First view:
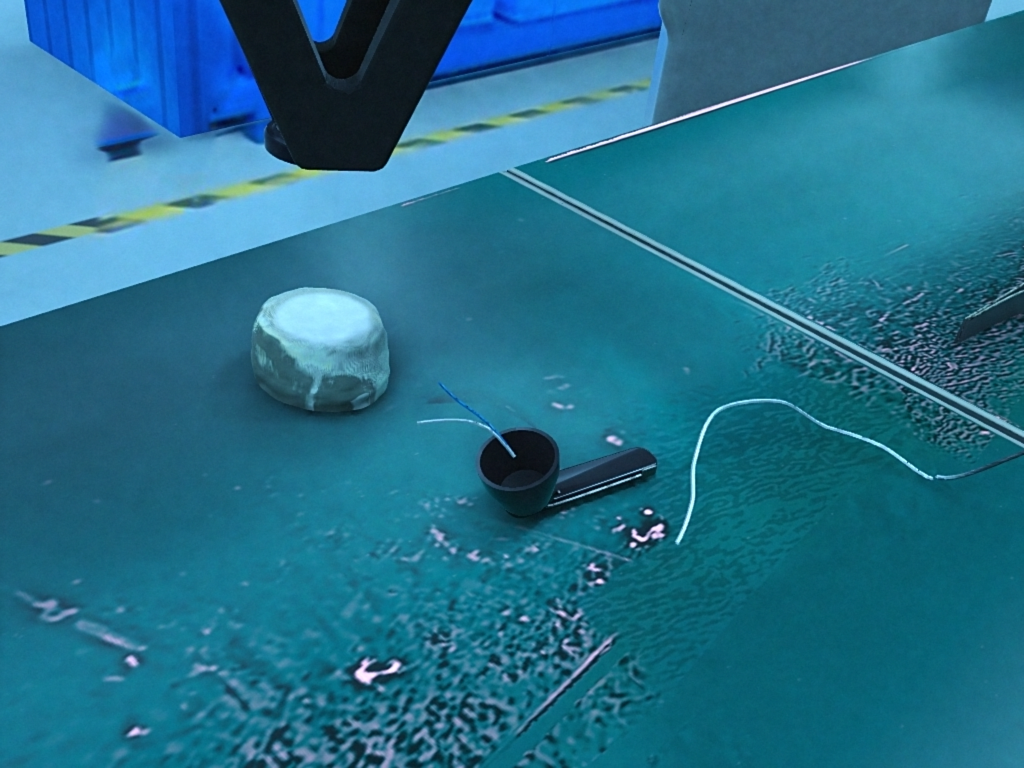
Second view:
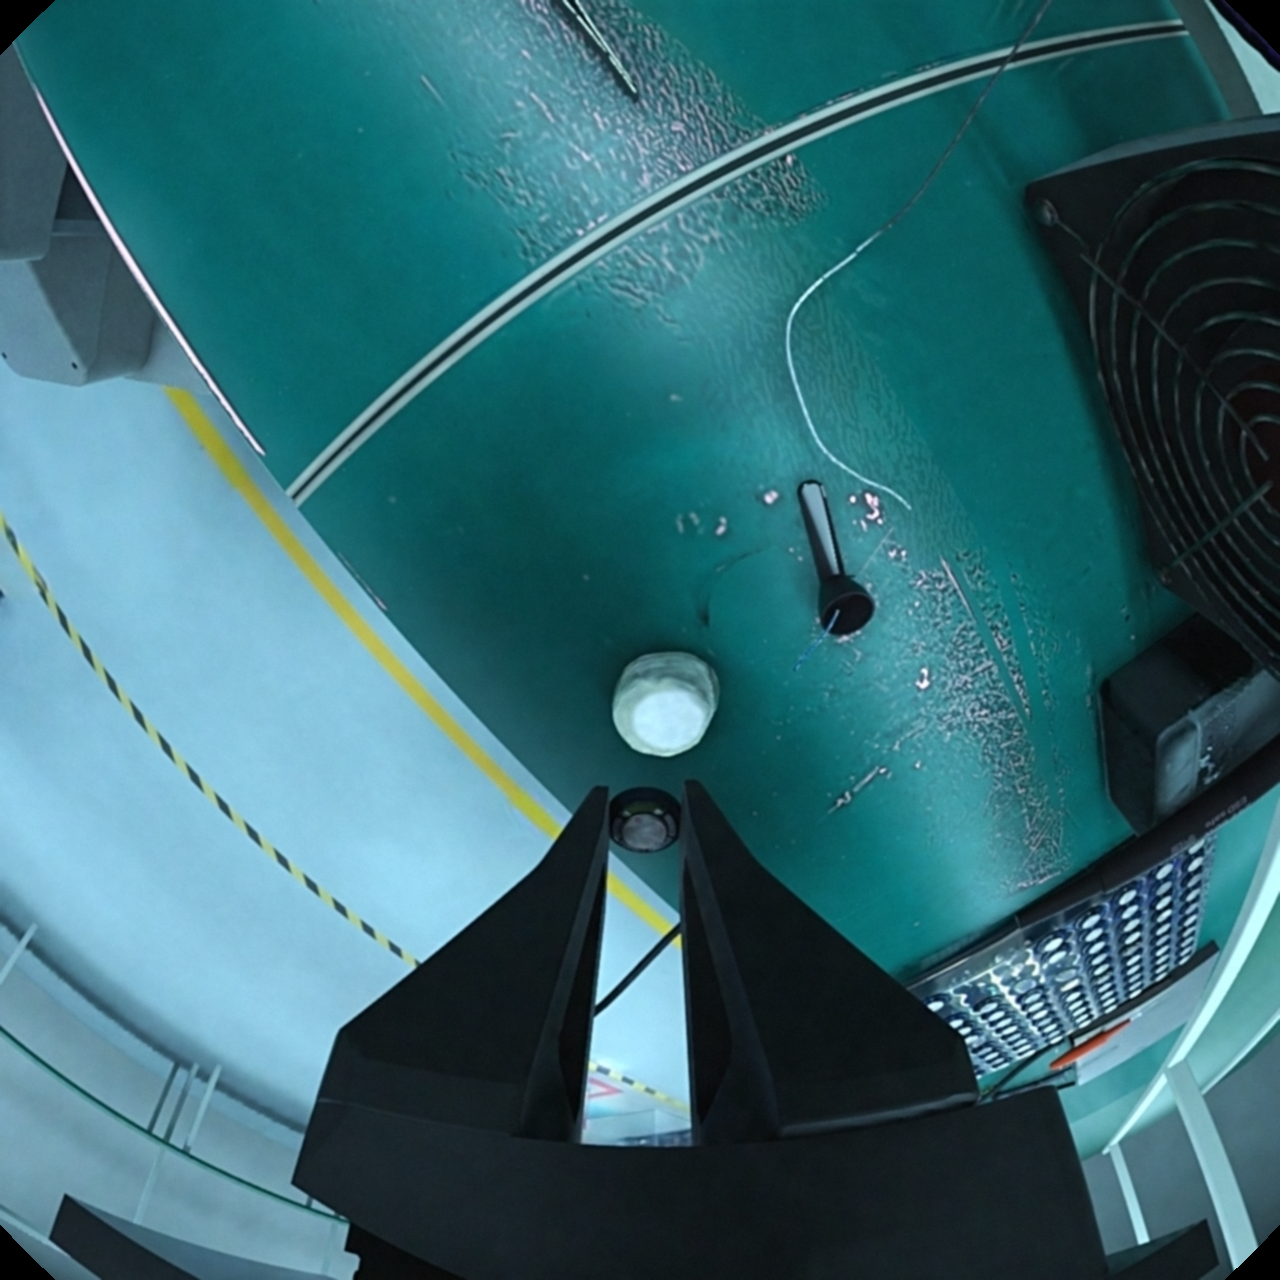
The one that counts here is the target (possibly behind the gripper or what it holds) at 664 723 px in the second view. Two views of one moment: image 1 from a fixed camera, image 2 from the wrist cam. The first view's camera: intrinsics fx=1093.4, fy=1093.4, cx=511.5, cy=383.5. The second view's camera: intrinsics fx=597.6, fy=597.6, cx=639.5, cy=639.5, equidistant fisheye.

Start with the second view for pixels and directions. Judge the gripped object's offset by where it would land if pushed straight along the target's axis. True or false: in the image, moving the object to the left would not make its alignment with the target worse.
False
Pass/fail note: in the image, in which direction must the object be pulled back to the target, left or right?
Right
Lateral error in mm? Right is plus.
-4.7 mm
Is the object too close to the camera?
No.
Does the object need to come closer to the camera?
Yes.
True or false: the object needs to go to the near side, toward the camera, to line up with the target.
True
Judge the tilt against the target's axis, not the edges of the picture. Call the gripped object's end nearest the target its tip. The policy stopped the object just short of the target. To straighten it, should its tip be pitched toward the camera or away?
Its tip should be pitched toward the camera.
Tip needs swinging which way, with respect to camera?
Toward the camera.
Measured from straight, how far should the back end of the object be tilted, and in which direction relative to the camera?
3°, away from the camera
